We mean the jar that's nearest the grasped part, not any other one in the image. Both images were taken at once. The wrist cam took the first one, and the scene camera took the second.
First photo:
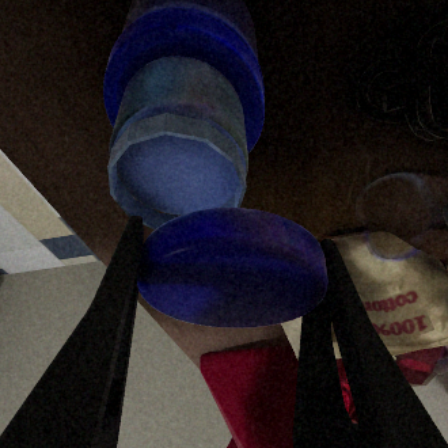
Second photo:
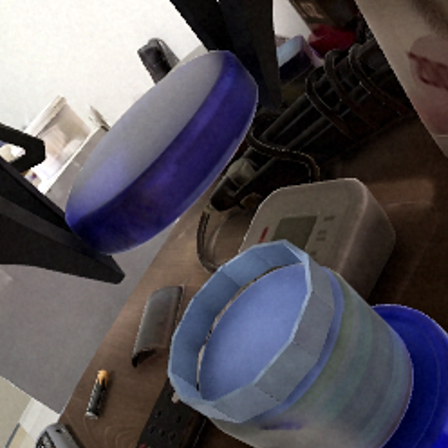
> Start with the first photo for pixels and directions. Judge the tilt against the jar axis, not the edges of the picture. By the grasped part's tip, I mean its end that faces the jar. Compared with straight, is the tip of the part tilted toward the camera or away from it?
The tip is tilted 4° toward the camera.
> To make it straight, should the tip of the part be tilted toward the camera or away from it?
The tip should be tilted 4° away from the camera.
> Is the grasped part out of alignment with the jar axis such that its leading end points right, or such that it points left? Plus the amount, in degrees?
Right, 1°
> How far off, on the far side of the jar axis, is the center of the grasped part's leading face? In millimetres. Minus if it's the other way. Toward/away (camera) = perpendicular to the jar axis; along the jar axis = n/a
-6.7
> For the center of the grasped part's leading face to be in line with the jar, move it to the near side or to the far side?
Far side
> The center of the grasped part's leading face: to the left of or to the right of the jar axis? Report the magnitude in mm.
Right, 19.9 mm
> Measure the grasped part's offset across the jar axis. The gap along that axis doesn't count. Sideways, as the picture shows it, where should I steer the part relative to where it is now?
Further left
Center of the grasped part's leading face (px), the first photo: (232, 261)
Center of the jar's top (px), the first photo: (178, 191)
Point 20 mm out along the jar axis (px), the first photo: (175, 230)
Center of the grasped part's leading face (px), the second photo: (172, 165)
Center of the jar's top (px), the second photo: (233, 317)
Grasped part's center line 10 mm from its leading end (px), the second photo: (146, 138)
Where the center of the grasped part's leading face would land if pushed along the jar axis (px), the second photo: (265, 255)
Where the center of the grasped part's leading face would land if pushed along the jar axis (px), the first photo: (229, 181)
